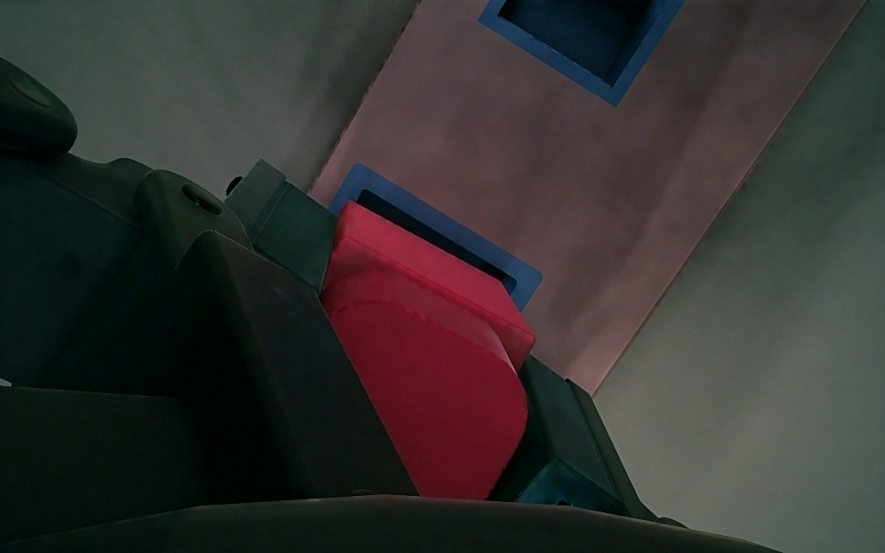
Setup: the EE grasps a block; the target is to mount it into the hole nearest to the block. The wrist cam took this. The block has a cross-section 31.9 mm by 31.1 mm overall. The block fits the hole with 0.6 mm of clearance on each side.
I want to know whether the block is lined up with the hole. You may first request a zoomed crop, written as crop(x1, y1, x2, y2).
crop(190, 80, 630, 520)
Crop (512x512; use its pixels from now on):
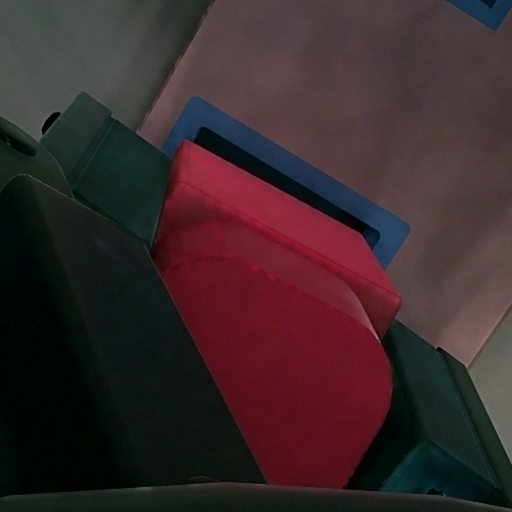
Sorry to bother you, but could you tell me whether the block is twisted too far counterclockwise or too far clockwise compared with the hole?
Counterclockwise
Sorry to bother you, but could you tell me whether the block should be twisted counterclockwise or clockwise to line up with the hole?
Clockwise
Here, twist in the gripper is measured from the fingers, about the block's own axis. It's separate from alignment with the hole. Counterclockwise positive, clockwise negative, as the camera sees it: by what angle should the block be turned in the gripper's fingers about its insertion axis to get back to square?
-7°
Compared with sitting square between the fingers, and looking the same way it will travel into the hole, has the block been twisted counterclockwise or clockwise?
counterclockwise
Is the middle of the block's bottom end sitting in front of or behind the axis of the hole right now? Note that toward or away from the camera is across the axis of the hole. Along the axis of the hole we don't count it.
Behind
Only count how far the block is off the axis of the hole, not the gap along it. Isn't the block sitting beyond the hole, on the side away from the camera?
Yes
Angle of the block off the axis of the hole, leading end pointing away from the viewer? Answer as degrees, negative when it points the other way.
6
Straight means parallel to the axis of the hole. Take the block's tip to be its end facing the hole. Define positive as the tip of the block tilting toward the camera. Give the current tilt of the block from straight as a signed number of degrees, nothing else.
-6
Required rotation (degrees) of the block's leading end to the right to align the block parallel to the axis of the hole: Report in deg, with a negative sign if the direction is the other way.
6
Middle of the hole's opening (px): (237, 267)
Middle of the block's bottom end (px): (224, 278)
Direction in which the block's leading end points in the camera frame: [-0.07, -0.20, 0.98]
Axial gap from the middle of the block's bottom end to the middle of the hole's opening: 5.0 mm
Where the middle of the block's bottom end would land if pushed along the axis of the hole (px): (227, 269)
